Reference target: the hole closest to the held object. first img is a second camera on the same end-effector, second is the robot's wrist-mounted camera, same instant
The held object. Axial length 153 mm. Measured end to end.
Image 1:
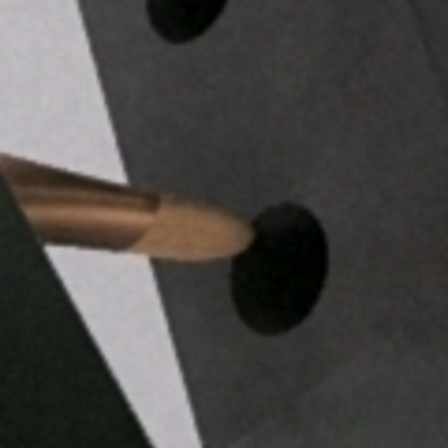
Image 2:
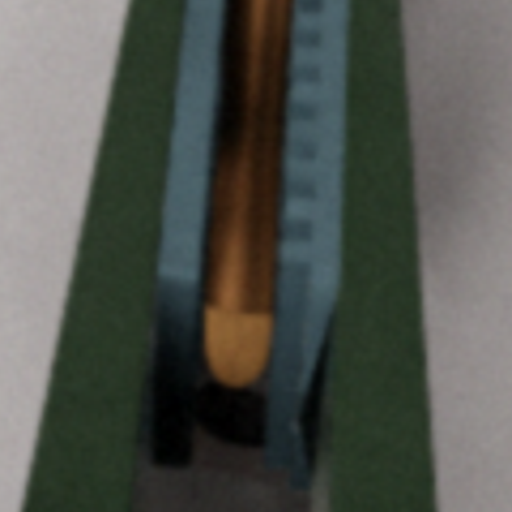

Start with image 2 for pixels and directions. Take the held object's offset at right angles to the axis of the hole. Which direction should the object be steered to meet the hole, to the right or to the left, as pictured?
It should be steered to the right.
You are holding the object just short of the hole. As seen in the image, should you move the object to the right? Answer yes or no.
Yes
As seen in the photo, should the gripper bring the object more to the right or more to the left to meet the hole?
It should bring it more to the right.
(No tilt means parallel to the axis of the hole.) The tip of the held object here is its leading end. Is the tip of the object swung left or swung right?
It's swung right.
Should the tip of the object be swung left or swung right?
It should be swung left.
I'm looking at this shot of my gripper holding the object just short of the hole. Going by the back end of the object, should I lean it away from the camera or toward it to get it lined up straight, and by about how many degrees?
Toward the camera, 7°
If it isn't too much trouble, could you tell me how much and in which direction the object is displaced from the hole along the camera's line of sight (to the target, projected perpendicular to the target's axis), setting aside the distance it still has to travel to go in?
2.2 mm away from the camera
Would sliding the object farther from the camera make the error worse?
Yes
